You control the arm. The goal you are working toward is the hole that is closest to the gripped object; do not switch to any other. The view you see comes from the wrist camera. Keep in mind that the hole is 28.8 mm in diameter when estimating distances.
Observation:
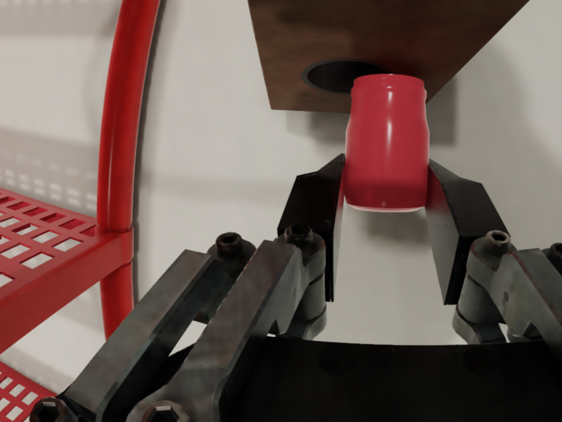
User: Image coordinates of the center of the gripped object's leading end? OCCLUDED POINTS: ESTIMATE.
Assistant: (388, 82)
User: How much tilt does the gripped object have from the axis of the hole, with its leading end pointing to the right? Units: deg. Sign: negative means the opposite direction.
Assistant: 1
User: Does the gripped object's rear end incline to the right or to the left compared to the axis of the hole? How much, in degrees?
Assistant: left, 1°
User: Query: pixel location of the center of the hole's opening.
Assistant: (348, 78)
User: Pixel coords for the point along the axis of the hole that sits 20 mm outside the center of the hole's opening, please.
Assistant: (346, 133)
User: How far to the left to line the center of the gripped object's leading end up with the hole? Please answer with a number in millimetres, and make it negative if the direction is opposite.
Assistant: 13.8
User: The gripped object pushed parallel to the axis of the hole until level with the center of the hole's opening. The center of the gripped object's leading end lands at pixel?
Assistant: (388, 73)
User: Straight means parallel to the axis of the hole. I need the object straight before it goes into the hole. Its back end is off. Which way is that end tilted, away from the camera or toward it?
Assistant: Away from the camera.
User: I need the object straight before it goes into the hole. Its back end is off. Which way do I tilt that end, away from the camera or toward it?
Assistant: Toward the camera.
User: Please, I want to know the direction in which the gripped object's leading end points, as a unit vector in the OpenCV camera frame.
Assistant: [0.03, -1.00, -0.01]
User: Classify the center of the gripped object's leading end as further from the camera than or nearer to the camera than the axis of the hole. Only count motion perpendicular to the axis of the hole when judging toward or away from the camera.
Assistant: nearer
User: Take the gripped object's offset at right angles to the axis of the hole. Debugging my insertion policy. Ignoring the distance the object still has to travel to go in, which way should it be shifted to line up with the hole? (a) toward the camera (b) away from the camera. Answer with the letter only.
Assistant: b
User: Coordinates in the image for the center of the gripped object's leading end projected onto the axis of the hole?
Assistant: (348, 87)
